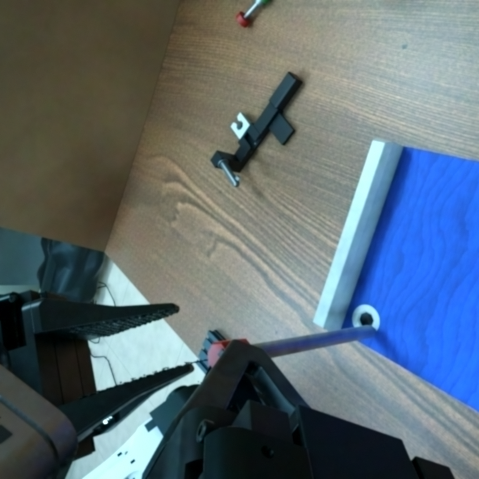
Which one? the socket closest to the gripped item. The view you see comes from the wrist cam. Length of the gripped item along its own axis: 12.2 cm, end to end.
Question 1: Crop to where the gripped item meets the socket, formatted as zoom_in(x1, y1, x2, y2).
zoom_in(320, 280, 420, 380)
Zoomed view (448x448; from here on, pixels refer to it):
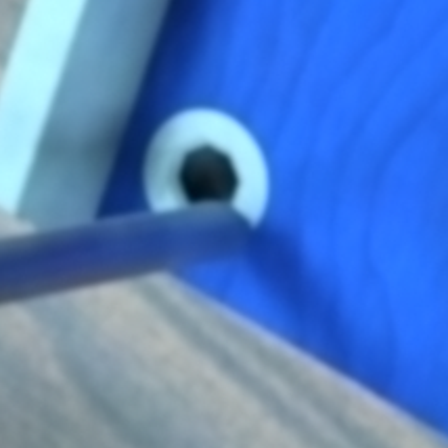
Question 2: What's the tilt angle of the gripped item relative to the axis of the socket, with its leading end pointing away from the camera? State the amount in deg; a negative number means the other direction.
1
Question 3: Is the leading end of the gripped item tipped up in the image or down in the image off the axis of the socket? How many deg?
Up, 1 degree
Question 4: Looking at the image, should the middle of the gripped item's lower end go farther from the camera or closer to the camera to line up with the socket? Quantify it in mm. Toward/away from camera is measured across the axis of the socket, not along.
Farther, 5 mm
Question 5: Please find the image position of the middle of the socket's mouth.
(204, 179)
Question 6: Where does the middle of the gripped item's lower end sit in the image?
(241, 226)
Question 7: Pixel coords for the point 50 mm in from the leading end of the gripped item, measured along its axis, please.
(16, 267)
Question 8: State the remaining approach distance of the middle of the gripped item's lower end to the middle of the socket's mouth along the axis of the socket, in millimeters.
1 mm
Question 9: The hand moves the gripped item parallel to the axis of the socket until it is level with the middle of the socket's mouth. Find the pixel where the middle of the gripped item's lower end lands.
(246, 225)
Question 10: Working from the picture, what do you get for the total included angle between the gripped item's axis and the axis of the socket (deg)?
1 degree
